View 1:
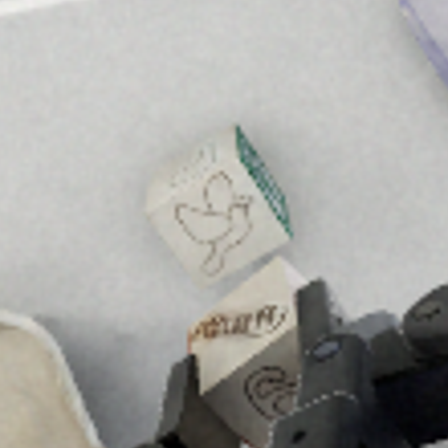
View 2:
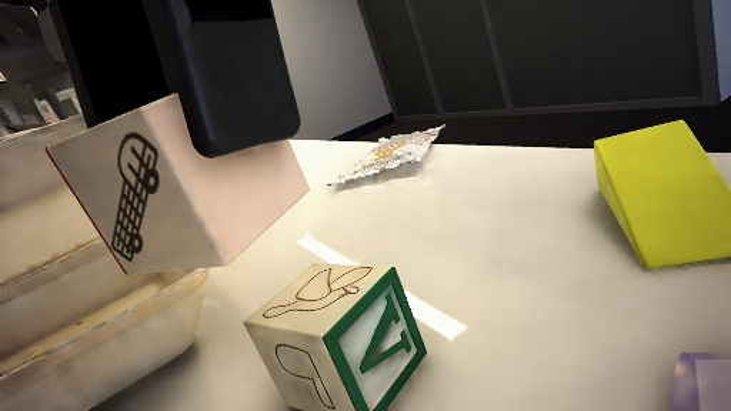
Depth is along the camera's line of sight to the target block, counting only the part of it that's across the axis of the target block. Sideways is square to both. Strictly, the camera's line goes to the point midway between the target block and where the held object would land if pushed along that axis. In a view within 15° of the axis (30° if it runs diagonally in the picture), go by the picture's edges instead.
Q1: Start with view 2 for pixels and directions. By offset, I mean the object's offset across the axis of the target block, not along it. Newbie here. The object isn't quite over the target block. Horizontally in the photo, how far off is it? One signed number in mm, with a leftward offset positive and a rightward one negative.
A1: +14.2 mm

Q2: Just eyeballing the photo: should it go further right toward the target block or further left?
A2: It should go further right.

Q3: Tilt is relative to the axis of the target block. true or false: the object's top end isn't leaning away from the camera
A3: true

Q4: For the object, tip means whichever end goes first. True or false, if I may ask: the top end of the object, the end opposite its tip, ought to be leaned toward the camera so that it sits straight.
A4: False

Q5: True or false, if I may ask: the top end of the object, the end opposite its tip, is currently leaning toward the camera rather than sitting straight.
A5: True

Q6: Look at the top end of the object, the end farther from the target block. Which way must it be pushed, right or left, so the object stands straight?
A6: Right

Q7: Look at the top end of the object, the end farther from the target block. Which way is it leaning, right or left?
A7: Left

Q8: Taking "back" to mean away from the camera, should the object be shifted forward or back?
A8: back

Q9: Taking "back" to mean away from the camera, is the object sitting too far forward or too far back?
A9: too far forward
